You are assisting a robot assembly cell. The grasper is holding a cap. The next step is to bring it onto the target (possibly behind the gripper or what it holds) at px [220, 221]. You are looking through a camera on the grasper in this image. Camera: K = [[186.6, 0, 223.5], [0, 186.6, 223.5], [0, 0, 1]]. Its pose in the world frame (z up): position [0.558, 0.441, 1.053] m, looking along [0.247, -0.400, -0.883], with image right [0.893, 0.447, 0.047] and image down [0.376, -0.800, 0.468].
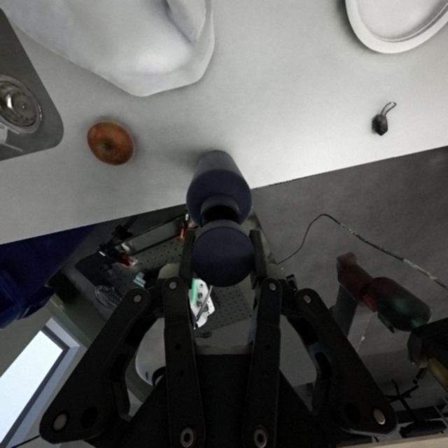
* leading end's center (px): (222, 245)
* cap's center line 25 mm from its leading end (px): (222, 257)
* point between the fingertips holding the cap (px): (222, 234)
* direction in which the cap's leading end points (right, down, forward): [-0.03, -0.21, 0.98]
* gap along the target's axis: 23.8 mm
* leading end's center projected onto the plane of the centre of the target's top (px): (221, 230)
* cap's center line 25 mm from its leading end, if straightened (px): (223, 266)
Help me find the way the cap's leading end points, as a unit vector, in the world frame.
[0.14, -0.24, -0.96]
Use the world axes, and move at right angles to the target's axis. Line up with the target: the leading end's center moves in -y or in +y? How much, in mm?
+y, 7.4 mm
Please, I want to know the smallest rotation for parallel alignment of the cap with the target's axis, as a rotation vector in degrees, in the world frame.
[14, 8, 0]
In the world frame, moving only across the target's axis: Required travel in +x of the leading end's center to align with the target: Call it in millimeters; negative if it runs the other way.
-4.3
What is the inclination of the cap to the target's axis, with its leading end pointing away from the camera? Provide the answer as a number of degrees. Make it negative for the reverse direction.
+16
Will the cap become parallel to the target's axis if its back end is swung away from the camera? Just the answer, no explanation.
yes
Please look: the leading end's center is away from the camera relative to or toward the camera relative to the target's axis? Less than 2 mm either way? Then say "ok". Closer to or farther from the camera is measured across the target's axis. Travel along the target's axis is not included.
away
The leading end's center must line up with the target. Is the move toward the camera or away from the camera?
toward
